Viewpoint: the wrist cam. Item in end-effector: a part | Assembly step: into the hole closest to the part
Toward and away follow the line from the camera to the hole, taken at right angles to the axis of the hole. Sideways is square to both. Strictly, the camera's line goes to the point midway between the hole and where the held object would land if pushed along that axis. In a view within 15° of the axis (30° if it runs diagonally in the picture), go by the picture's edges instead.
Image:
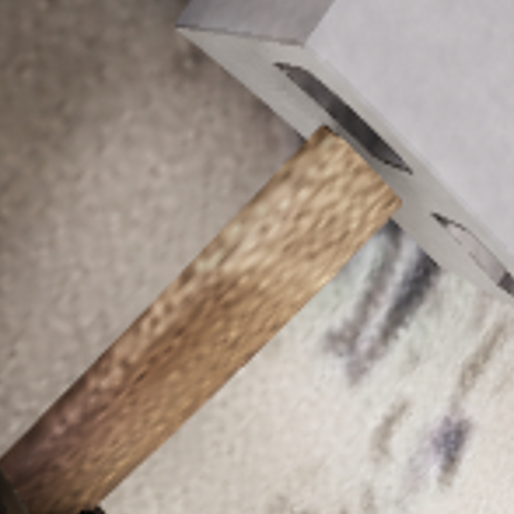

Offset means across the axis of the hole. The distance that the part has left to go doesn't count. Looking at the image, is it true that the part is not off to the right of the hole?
No

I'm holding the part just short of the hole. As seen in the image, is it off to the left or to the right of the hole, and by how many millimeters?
To the right, 5.0 mm

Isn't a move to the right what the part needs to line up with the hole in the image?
No

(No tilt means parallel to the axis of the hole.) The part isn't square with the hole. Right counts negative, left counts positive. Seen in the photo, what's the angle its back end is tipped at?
8°

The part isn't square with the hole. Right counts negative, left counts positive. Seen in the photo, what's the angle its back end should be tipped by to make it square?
-8°

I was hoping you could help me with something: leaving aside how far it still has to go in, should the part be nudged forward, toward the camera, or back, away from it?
forward

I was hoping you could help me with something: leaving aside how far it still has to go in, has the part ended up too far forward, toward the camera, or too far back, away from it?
back

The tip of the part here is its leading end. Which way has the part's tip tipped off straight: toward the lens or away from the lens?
Toward the lens, by 9°.

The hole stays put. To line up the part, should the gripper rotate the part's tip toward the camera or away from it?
Rotate the tip 9° away from the camera.
